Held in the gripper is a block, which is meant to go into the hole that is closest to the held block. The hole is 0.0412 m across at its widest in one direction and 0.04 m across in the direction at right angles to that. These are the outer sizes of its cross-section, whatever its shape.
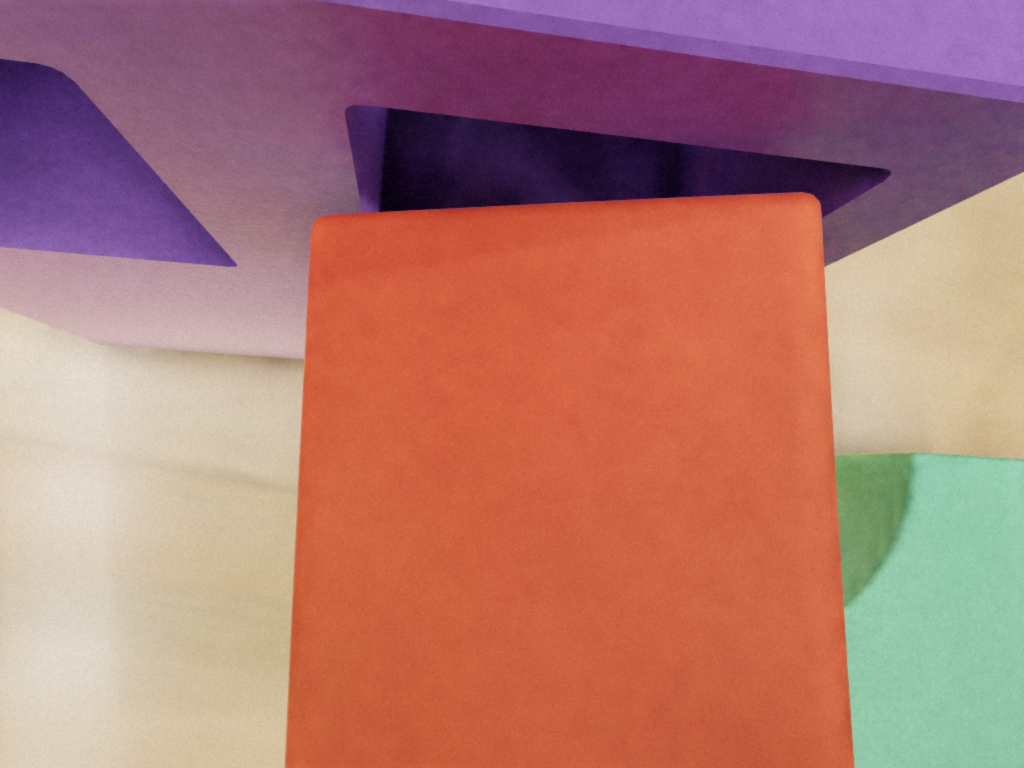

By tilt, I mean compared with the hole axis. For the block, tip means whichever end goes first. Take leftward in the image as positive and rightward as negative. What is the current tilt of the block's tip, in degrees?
2°
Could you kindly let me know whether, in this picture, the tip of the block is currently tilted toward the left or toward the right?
The tip is tilted toward the left.
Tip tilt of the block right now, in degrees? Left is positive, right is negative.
+2°
